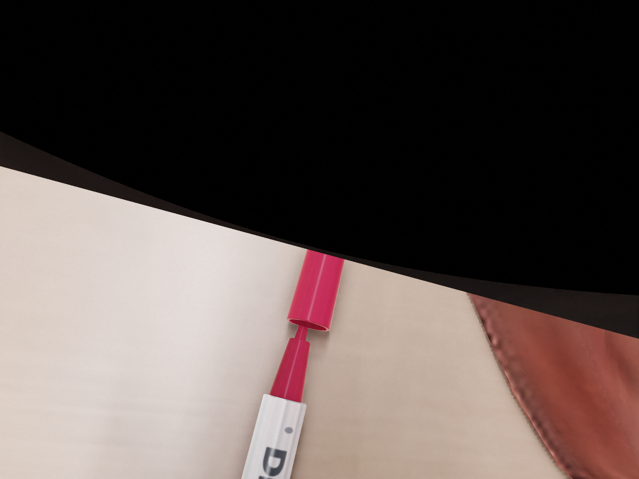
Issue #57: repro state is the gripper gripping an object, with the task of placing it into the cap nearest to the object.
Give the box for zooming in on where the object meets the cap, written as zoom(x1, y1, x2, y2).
zoom(250, 300, 370, 420)
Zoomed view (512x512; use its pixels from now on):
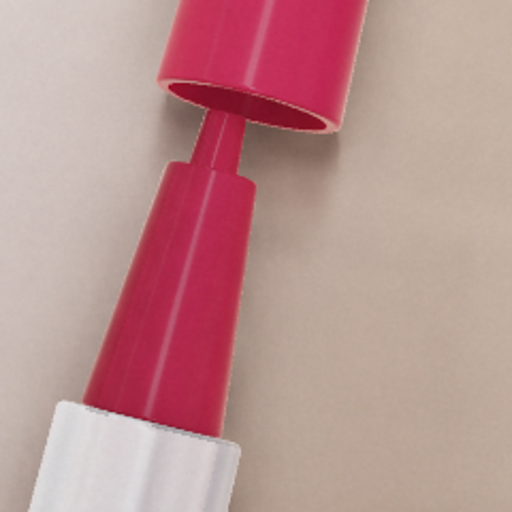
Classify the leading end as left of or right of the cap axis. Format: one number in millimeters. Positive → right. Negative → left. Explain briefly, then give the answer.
Leading end at (226, 114), cap at (247, 106)
Gap along the axis ≈ 1.4 mm
Pushed straight in, it lands at (230, 99)
Its miss has a component of 18.0 px left
Scale that way ≈ 11.57 px/mm
Offset = 18.0 / 11.57 = 1.6 mm
=> -1.6
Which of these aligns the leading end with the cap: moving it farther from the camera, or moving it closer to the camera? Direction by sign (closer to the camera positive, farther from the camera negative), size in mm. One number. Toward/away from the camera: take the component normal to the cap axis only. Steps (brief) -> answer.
Leading end at (226, 114), cap at (247, 106)
Gap along the axis ≈ 1.4 mm
Pushed straight in, it lands at (230, 99)
Its miss has a component of 3.6 px closer to the camera
Scale that way ≈ 1.8 px/mm
Offset = 3.6 / 1.8 = 2.0 mm
=> -2.0
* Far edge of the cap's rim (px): (243, 118)
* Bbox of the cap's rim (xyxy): [167, 82, 327, 130]
